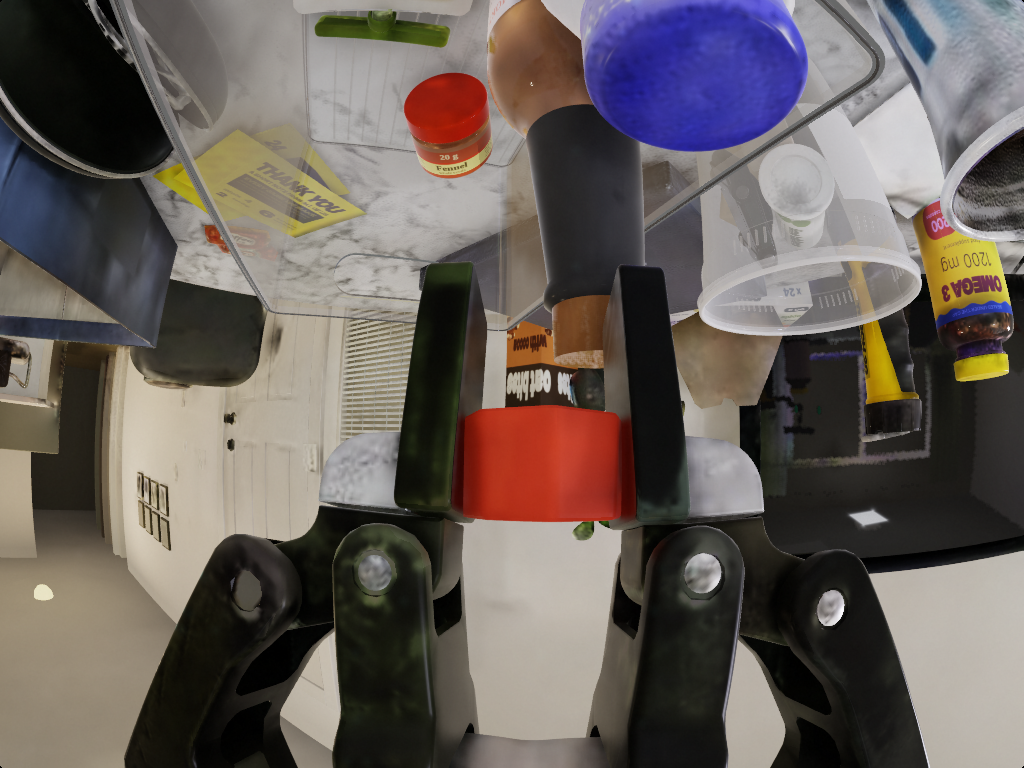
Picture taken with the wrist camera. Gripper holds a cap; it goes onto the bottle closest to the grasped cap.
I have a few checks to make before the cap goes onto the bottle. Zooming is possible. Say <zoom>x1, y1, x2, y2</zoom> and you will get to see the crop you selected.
<zoom>140, 140, 640, 640</zoom>
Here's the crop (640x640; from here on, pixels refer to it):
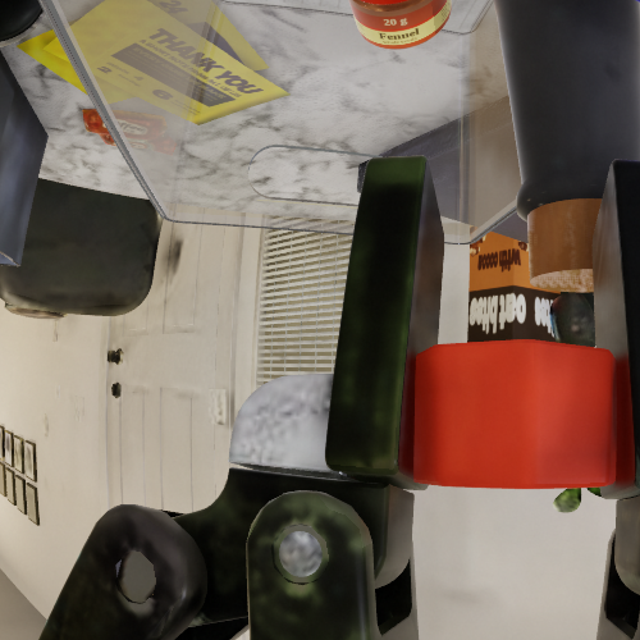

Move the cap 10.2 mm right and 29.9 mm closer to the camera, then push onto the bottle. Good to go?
Not yet. That move goes the wrong way. Tilt the cap's rear end 7° farther from the camera, pivoting on its leading end. Move the cap 10.2 mm right and 29.9 mm farther from the camera. Then guide it straight on.

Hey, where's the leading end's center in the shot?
(515, 362)

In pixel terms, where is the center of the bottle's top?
(588, 282)

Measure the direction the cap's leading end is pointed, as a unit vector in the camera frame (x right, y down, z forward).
[0.02, -0.96, 0.27]

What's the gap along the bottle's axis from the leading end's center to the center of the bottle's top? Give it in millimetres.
15.2 mm

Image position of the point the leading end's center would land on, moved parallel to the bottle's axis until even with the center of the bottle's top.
(515, 234)

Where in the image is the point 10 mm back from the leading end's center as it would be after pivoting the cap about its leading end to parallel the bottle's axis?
(514, 449)
